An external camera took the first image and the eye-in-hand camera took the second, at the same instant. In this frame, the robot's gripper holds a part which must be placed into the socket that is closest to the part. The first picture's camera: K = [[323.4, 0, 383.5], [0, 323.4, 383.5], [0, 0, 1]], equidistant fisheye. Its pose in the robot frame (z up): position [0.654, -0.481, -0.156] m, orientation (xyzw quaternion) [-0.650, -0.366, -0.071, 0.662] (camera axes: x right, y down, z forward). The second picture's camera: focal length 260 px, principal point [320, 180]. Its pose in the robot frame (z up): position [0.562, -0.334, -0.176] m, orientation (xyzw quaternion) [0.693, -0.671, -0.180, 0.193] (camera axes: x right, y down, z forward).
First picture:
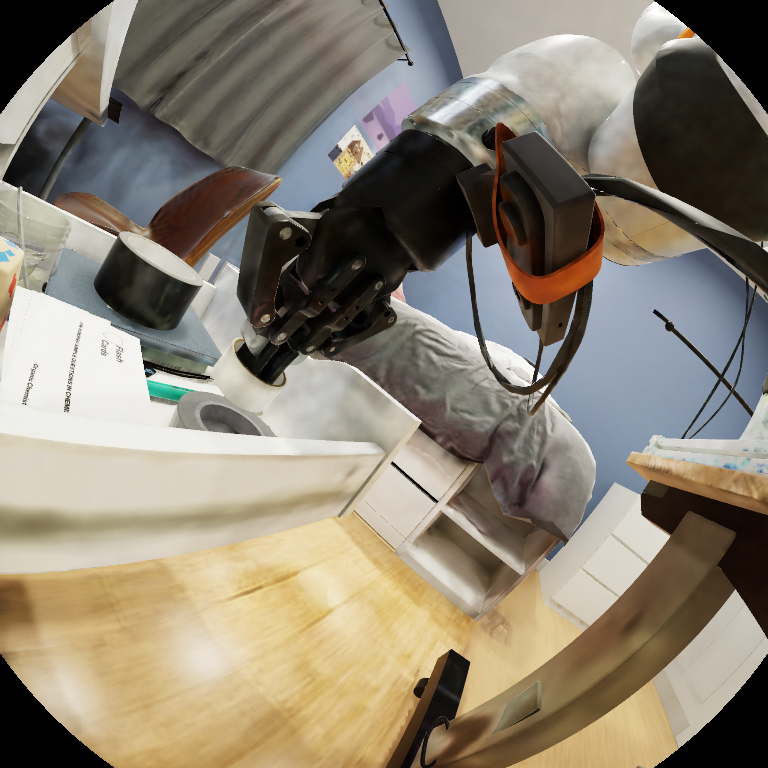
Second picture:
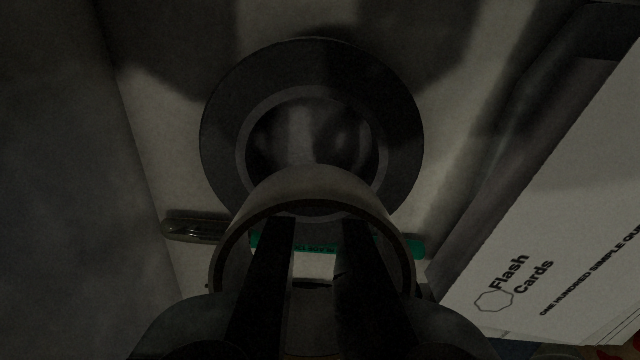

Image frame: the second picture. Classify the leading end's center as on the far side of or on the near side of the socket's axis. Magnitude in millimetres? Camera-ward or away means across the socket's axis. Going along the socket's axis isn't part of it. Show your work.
The second picture: leading end at [313, 235], socket at [312, 164]
The first picture: leading end at [240, 385], socket at [231, 426]
Let g be the gap along the axis, d the offset away from the second picture's camera, and s the offset to the right in the second picture
s ≈ 0.9 mm
In the second picture it looks 21.4 mm out along the axis: 0.46 g + 0.89 d - 0.01 s = 21.4
In the first picture it looks 26.2 mm out along the axis: 0.89 g + 0.31 d - 0.34 s = 26.2
Solving: g = 26.1 mm, d = 10.6 mm
So: far side, 10.6 mm
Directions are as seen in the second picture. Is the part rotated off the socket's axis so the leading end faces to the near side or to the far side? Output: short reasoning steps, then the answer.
If it were straight, the part would be seen about 43° from end-on
It's seen about 30° from end-on
Its back end leans 43 - 30 = 13° to the near side, so its leading end points to the far side
So: far side
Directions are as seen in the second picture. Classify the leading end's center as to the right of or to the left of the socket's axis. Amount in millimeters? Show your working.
Leading end at [313, 235], socket at [312, 164]
Gap along the axis ≈ 26.1 mm
Pushed straight in, it lands at [314, 188]
Its miss has a component of 2.4 px right
Scale that way ≈ 2.66 px/mm
Offset = 2.4 / 2.66 = 0.9 mm
So: right, 0.9 mm
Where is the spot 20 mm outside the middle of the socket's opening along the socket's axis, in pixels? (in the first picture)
[245, 403]
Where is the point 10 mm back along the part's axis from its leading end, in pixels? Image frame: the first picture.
[248, 375]
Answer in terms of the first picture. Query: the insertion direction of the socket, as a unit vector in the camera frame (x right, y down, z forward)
[-0.58, 0.81, 0.11]
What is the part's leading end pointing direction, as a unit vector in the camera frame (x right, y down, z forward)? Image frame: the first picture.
[-0.72, 0.66, 0.21]
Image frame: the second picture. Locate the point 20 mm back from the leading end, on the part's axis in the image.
[313, 280]
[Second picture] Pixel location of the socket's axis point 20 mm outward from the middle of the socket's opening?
[311, 194]
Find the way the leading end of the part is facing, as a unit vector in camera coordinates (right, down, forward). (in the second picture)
[-0.03, -0.31, 0.95]
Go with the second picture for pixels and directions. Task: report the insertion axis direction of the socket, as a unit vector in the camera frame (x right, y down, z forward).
[-0.01, -0.51, 0.86]
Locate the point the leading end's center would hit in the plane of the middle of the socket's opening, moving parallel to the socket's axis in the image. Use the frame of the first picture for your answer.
[223, 416]
